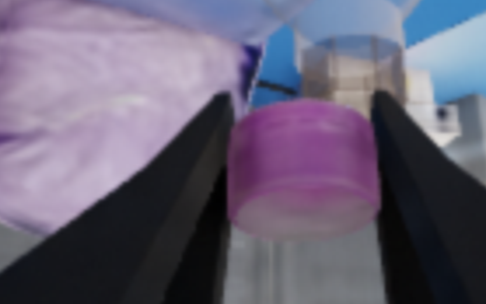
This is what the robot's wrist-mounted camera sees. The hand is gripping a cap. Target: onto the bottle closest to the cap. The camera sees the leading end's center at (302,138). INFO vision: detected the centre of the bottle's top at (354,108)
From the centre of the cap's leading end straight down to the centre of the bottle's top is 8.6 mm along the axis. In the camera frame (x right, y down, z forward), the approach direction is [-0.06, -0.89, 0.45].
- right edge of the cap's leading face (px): (374,134)
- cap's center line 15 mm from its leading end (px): (304,207)
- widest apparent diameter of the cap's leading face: 146 px
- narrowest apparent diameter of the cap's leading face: 73 px
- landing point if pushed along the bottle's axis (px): (301,100)
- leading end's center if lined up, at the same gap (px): (357,145)
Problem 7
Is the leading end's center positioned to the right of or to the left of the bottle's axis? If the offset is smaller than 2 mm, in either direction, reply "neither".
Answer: left
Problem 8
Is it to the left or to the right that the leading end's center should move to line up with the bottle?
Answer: right
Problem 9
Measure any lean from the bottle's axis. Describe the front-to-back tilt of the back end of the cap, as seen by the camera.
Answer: Leaning toward the camera
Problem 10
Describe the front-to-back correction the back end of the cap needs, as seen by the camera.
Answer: Leaning away from the camera
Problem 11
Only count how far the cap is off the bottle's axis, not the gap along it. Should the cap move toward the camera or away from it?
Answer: away
